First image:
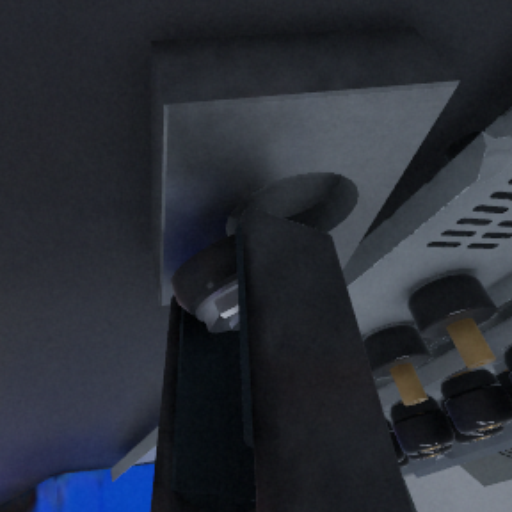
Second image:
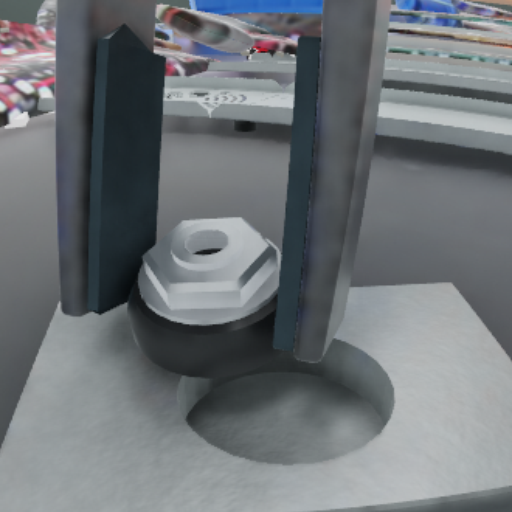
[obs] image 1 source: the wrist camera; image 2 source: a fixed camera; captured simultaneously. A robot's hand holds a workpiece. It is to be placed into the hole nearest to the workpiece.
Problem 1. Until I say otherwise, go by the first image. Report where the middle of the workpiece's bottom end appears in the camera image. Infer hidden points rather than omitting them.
(226, 260)
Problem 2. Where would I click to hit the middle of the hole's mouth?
(292, 215)
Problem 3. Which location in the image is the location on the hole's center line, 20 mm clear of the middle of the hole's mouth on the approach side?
(322, 293)
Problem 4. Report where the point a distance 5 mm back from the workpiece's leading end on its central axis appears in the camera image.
(235, 279)
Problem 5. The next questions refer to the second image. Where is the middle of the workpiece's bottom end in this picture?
(216, 312)
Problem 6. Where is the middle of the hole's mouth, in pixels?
(286, 387)
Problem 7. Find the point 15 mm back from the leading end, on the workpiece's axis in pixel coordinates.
(206, 242)
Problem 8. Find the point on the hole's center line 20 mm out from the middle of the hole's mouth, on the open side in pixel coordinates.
(290, 269)
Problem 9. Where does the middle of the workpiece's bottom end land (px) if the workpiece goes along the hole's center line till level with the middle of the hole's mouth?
(217, 334)
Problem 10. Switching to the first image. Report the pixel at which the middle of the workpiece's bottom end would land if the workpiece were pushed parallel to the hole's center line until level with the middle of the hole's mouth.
(222, 245)
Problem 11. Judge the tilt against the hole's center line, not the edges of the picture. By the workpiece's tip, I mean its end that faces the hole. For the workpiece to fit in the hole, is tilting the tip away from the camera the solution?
Yes
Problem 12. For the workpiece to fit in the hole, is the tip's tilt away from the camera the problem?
No
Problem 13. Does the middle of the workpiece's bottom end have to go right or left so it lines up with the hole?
Right
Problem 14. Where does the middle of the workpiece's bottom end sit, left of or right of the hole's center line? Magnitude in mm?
Left, 19 mm
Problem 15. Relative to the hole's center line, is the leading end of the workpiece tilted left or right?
Left
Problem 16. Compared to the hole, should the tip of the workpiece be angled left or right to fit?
Right.
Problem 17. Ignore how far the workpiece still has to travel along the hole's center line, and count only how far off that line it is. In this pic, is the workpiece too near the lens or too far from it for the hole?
Too far
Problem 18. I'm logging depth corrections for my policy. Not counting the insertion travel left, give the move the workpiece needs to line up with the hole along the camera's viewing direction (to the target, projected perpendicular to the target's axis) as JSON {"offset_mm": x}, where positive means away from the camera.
{"offset_mm": -4}
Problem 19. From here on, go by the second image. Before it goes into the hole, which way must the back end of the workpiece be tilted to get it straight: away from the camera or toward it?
The back end must be tilted 13° away from the camera.
